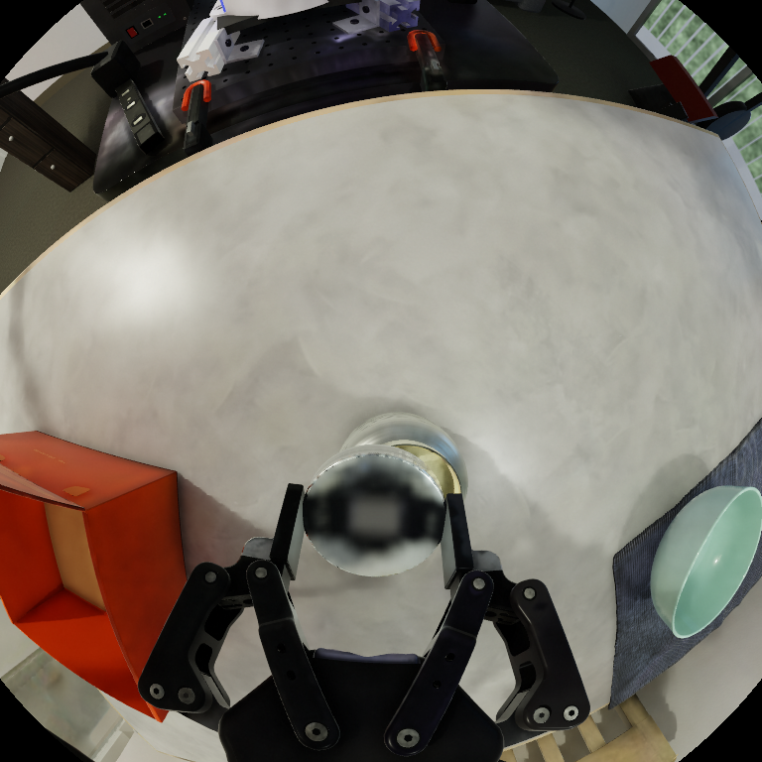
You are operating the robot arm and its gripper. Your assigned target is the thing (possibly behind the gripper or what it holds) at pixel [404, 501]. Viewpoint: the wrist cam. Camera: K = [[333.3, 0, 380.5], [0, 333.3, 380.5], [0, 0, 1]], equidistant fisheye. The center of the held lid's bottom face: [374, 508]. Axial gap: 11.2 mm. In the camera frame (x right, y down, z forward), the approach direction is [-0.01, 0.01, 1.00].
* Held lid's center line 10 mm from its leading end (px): [374, 519]
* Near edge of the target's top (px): [398, 443]
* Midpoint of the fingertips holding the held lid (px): [375, 494]
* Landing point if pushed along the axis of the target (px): [375, 500]
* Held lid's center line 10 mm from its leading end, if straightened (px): [374, 516]
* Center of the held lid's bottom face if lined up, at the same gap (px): [406, 509]
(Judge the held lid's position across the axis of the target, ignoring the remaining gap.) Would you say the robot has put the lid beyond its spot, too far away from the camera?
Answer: No
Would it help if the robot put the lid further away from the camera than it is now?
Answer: Yes
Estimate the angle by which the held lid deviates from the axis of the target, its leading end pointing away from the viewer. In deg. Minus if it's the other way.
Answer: -7
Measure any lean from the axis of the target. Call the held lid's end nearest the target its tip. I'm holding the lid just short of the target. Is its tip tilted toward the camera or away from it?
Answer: Toward the camera.
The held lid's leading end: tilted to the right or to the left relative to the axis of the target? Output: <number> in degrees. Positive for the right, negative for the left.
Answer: +2
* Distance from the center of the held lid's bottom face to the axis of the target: 14.6 mm
